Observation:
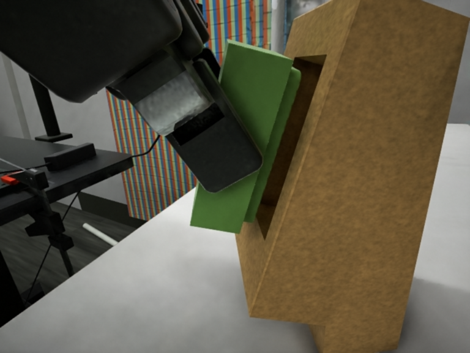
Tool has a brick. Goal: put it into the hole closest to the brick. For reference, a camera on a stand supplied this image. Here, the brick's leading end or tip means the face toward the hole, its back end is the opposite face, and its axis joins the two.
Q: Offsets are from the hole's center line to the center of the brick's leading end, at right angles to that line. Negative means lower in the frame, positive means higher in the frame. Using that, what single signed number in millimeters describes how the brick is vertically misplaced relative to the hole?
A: -1 mm

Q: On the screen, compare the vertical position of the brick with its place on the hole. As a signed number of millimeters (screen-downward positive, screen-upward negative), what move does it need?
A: -1 mm

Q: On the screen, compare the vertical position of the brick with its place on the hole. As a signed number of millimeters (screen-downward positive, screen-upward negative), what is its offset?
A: +1 mm

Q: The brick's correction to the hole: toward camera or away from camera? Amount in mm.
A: Toward camera, 2 mm.

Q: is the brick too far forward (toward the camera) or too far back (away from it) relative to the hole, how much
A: too far back, 2 mm

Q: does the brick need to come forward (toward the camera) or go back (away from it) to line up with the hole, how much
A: forward, 2 mm

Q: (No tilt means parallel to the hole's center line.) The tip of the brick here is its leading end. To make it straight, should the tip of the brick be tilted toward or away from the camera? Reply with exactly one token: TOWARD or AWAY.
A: AWAY

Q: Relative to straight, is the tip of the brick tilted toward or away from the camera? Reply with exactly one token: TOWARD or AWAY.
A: TOWARD
